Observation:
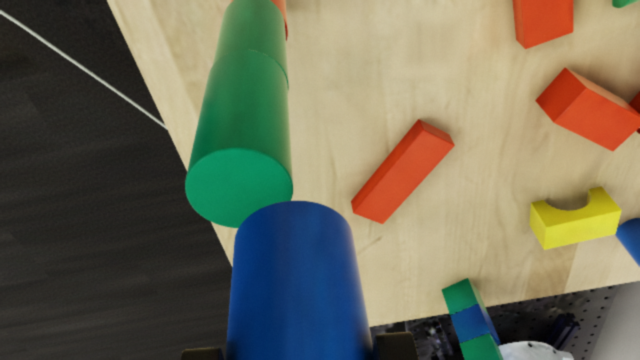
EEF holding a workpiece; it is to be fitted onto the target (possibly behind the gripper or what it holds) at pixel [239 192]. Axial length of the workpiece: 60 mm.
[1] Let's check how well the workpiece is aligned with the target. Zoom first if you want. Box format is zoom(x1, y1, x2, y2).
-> zoom(120, 0, 480, 360)
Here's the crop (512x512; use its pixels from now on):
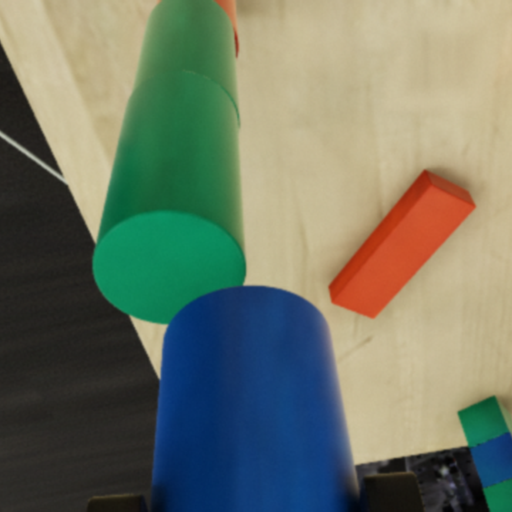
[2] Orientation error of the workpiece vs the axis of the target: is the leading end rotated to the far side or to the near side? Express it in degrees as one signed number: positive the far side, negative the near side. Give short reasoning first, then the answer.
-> Leading end at (247, 344)
20 mm back along its center line: (252, 443)
If it were straight, that would be at (253, 442)
The difference has a component of 0.9 px to the far side
At about 3.84 px/mm, that's 0.9 / 3.84 = 0.2 mm
Its tail end leans asin(0.2 / 20) = 1° that way, so its leading end points to the near side
=> -1
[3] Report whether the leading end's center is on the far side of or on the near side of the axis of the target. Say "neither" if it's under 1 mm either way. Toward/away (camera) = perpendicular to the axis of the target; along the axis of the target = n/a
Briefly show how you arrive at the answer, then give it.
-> Leading end at (247, 344), target at (170, 273)
Gap along the axis ≈ 18.0 mm
Pushed straight on, it lands at (244, 275)
Its miss has a component of 2.6 px to the far side
Scale that way ≈ 3.84 px/mm
Offset = 2.6 / 3.84 = 0.7 mm
=> neither
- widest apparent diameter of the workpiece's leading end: 168 px
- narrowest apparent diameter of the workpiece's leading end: 112 px
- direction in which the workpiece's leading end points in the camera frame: [-0.08, -0.65, 0.75]
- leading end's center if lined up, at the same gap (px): (165, 342)
